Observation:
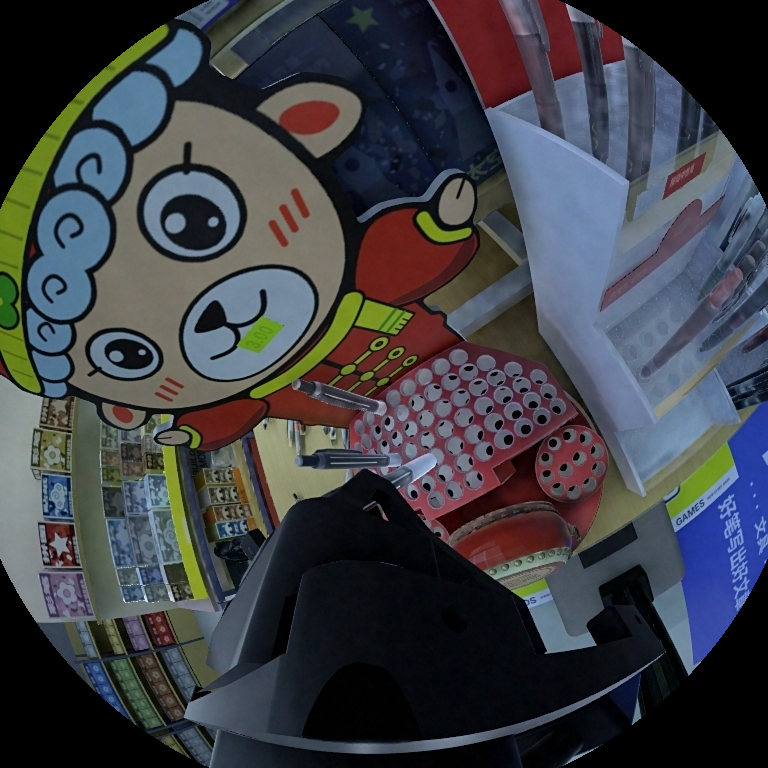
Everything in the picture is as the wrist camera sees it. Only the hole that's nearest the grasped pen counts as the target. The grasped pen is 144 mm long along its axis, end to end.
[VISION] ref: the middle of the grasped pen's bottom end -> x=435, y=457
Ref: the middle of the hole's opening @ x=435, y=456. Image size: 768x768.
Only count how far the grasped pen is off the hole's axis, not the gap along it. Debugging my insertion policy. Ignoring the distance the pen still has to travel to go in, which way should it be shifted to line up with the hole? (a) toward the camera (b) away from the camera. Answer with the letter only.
b

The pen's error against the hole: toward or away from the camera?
Toward

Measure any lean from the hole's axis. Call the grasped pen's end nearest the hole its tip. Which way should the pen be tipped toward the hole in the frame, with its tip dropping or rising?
dropping

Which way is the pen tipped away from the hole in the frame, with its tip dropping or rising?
rising

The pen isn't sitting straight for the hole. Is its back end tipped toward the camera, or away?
Toward
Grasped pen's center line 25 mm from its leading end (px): x=424, y=464
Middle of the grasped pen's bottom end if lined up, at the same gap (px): x=431, y=457
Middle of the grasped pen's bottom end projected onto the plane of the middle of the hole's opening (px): x=439, y=456
